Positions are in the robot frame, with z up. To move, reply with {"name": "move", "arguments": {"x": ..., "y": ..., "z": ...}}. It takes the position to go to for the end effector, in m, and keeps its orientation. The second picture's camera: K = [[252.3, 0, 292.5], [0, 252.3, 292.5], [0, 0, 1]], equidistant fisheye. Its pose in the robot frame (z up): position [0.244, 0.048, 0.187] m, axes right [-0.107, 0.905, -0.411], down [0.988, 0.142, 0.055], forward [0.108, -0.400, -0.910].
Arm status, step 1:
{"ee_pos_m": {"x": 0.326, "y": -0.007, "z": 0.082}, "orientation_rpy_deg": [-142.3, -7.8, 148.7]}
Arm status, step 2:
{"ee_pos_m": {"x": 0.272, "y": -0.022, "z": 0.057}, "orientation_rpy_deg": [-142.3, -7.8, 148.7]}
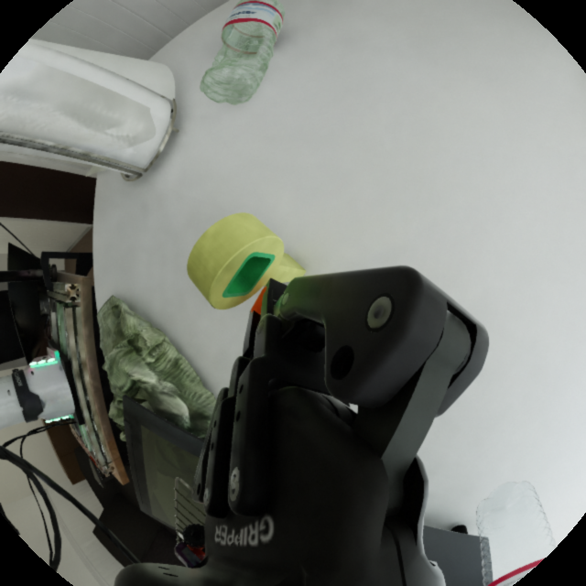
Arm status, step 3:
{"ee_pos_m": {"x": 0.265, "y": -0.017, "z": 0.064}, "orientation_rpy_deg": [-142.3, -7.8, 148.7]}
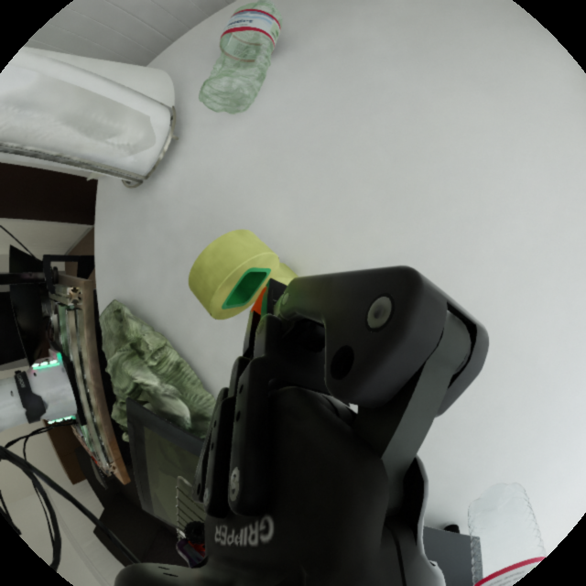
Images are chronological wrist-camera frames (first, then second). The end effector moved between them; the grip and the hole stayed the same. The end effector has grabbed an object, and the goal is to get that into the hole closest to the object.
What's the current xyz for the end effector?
{"x": 0.265, "y": -0.017, "z": 0.064}
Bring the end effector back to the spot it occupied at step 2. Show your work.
Now at {"x": 0.265, "y": -0.017, "z": 0.064}
Move by {"x": 0.007, "y": -0.005, "z": -0.007}
x: 0.265 + 0.007 = 0.272
y: -0.017 - 0.005 = -0.022
z: 0.064 - 0.007 = 0.057
Final answer: {"name": "move", "arguments": {"x": 0.272, "y": -0.022, "z": 0.057}}
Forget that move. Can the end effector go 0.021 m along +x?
{"name": "move", "arguments": {"x": 0.286, "y": -0.017, "z": 0.064}}
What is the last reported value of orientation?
[-142.3, -7.8, 148.7]
